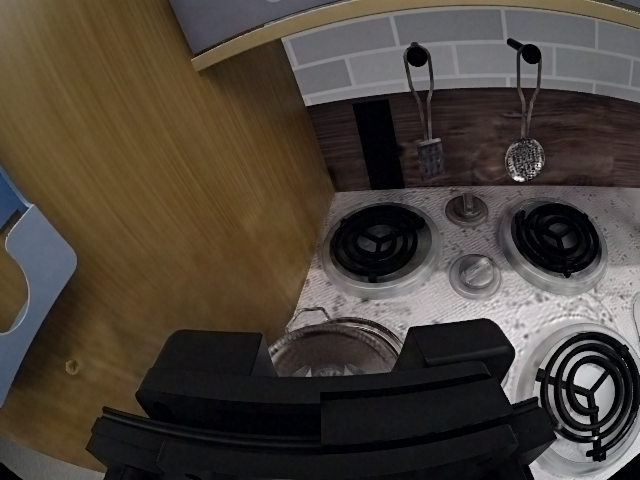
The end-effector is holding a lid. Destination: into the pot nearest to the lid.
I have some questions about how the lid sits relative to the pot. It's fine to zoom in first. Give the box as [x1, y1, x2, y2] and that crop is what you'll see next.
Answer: [160, 210, 430, 480]
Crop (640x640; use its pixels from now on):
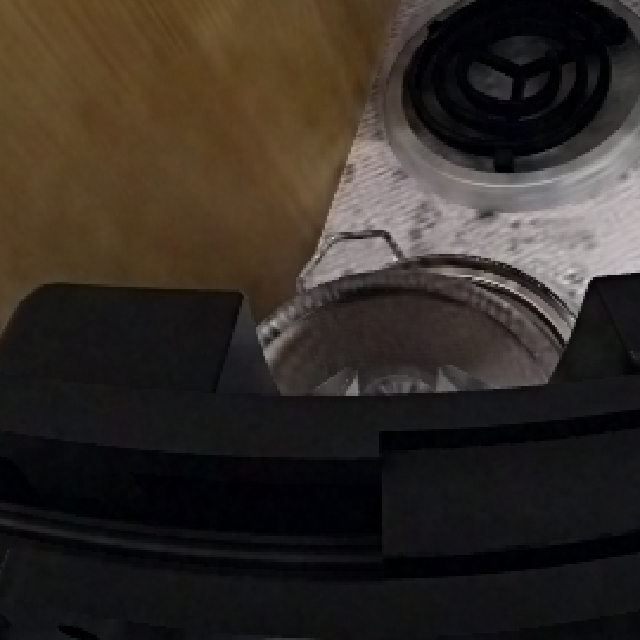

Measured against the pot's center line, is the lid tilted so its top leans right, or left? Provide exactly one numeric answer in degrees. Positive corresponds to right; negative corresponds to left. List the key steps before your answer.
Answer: Lower end at (397, 431)
10 mm back along its center line: (398, 421)
If it were straight, that would be at (386, 420)
The difference has a component of 11.6 px right
At about 4.08 px/mm, that's 11.6 / 4.08 = 2.8 mm
Its top leans asin(2.8 / 10) = 16° that way, so its lower end points left
Final answer: 16

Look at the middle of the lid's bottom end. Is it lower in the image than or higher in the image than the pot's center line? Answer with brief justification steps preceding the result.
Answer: Lower end at (397, 431), pot at (422, 405)
Gap along the axis ≈ 21.0 mm
Pushed straight in, it lands at (417, 449)
Its miss has a component of 44.0 px down in the image
Scale that way ≈ 3.3 px/mm
Offset = 44.0 / 3.3 = 13.3 mm
Final answer: Lower

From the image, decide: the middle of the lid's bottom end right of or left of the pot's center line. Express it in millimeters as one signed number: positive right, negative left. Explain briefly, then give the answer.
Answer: Lower end at (397, 431), pot at (422, 405)
Gap along the axis ≈ 21.0 mm
Pushed straight in, it lands at (417, 449)
Its miss has a component of 6.0 px left
Scale that way ≈ 3.5 px/mm
Offset = 6.0 / 3.5 = 1.7 mm
Final answer: -1.7

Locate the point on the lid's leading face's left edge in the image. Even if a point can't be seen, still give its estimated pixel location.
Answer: (211, 425)

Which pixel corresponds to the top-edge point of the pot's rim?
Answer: (417, 260)

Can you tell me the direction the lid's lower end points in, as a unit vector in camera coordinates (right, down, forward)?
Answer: [0.00, 0.70, 0.71]
